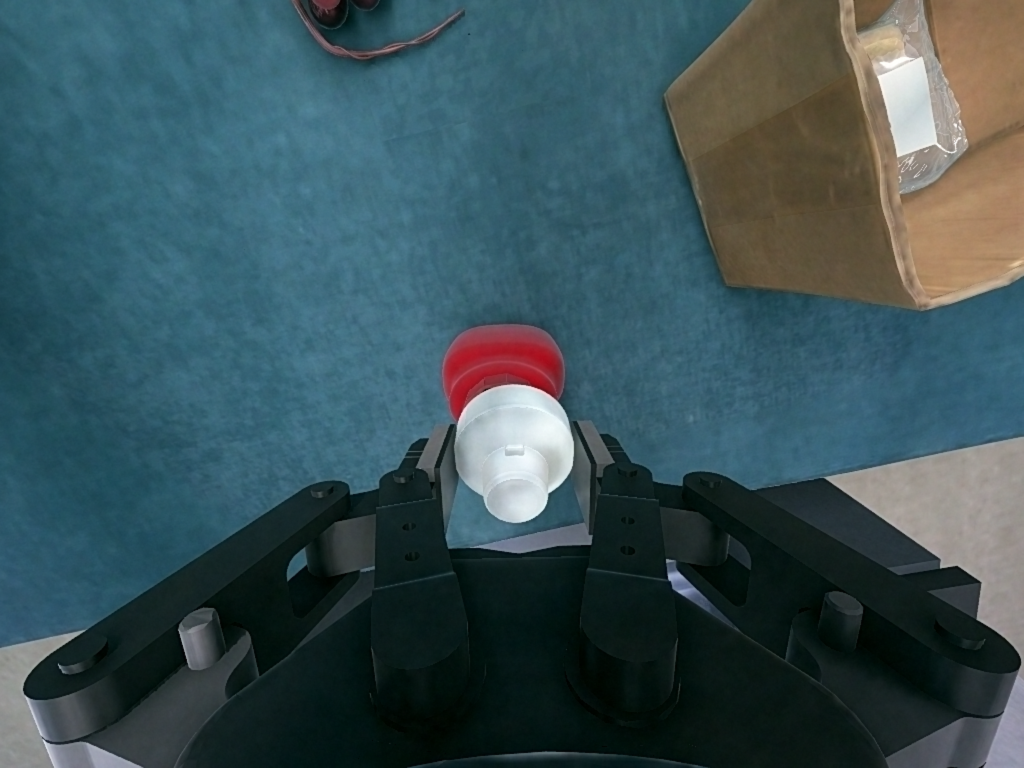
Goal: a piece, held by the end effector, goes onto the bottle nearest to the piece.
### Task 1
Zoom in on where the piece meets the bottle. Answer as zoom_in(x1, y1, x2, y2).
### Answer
zoom_in(410, 330, 610, 530)
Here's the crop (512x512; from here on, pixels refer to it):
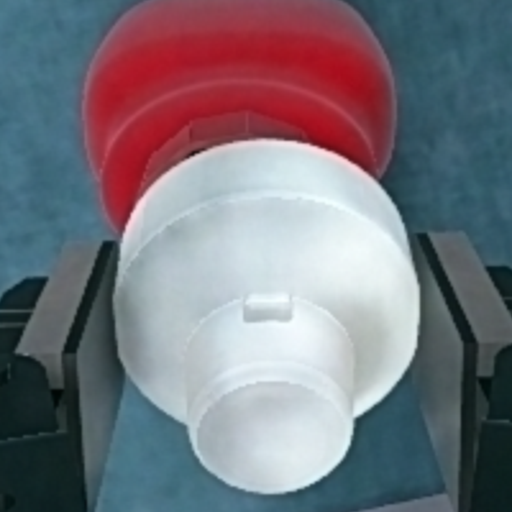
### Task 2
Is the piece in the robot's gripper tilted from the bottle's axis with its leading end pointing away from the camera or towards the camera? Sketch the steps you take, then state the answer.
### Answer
If it were straight, the piece would be seen about 23° from end-on
It's seen about 35° from end-on
Its rear end leans 35 - 23 = 12° away from the camera, so its leading end points towards the camera
=> towards
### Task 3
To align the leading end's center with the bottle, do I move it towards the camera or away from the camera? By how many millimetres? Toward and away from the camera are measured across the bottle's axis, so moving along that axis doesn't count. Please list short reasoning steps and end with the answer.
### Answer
Leading end at [264, 263], bottle at [239, 240]
Gap along the axis ≈ 17.3 mm
Pushed straight on, it lands at [262, 221]
Its miss has a component of 18.5 px towards the camera
Scale that way ≈ 5.88 px/mm
Offset = 18.5 / 5.88 = 3.1 mm
=> 3.1 mm away
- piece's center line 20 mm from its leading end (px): [268, 353]
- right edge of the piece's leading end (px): [408, 260]
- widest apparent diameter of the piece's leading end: 287 px
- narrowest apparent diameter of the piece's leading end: 237 px
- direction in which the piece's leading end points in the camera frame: [-0.02, -0.48, 0.88]
